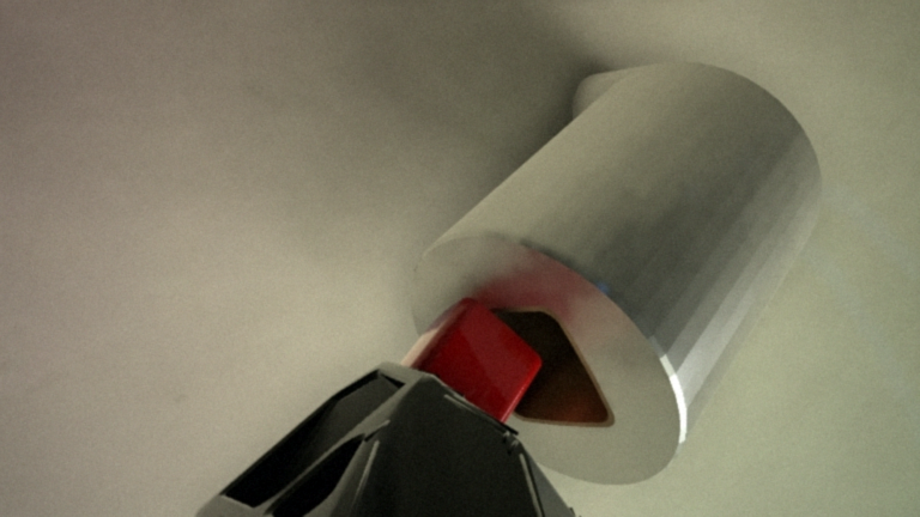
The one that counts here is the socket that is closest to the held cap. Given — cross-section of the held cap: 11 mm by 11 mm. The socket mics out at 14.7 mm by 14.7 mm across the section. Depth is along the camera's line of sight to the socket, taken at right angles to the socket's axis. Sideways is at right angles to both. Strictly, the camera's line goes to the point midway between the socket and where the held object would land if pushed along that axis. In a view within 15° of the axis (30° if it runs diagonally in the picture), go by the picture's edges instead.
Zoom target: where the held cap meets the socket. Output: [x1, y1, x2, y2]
[260, 60, 690, 490]
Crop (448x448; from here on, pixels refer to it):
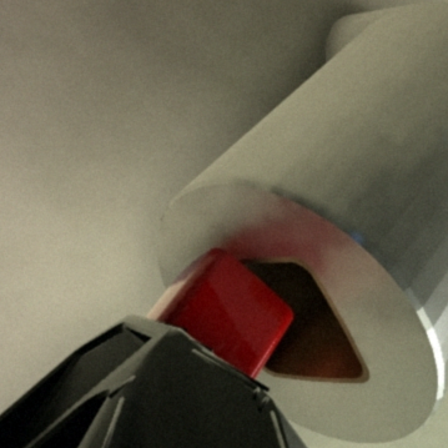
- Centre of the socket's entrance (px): (283, 322)
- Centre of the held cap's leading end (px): (234, 295)
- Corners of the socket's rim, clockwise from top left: (202, 267), (304, 259), (371, 381), (265, 373)
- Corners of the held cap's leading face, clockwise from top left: (173, 276), (217, 240), (301, 315), (249, 343)
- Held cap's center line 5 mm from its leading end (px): (209, 330)
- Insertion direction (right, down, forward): [0.59, -0.55, 0.59]
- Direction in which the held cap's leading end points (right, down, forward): [0.52, -0.64, 0.57]
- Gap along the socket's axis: 1.2 mm
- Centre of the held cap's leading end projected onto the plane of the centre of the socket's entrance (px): (241, 287)
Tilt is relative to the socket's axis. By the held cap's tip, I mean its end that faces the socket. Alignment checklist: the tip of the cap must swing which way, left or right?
right
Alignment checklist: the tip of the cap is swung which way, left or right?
left
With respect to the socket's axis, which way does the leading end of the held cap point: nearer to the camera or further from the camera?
Nearer
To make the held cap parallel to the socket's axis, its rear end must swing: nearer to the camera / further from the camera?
Nearer
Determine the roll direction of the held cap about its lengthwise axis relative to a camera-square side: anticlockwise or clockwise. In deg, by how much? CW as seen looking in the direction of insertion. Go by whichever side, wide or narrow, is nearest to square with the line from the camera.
Clockwise, 11°
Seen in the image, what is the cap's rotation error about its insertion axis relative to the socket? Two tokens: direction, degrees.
anticlockwise 21
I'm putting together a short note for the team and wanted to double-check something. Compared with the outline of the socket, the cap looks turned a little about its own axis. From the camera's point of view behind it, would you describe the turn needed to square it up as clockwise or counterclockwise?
Clockwise
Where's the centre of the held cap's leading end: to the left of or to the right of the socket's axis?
Left
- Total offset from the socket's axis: 5.5 mm
